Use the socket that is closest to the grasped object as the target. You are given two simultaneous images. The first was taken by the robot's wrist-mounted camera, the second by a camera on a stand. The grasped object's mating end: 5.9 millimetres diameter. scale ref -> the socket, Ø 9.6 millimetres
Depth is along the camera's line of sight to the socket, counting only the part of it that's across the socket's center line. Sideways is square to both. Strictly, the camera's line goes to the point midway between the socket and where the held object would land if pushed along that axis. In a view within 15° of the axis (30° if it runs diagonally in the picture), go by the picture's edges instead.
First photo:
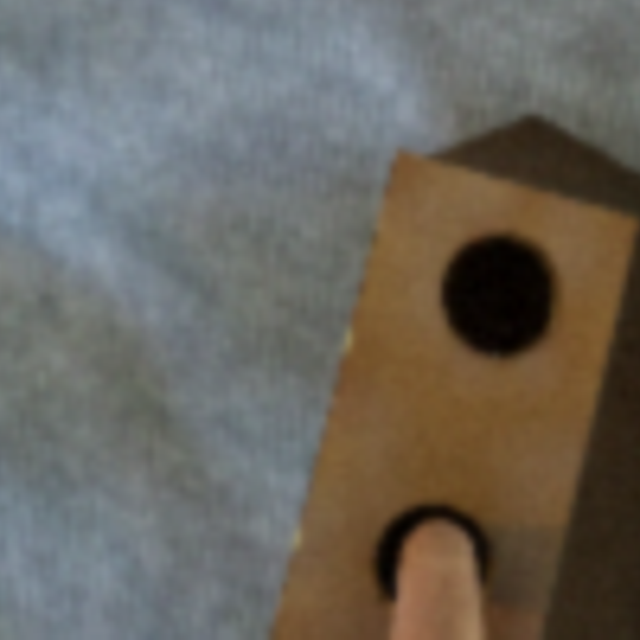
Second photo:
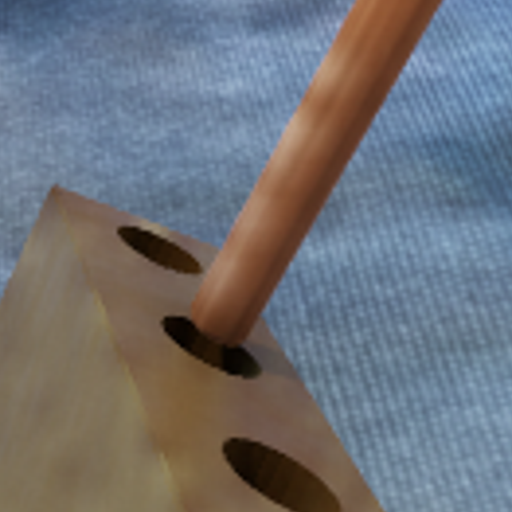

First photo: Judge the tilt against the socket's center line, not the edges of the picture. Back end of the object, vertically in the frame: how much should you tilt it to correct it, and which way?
5.0°, up

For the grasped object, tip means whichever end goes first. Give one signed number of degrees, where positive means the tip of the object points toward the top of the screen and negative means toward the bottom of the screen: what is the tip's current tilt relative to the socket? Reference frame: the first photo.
5.0

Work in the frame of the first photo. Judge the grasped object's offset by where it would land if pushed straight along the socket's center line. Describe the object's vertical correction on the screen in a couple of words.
Move it down

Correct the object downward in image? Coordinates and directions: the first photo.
Yes

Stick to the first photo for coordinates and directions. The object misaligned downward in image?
No
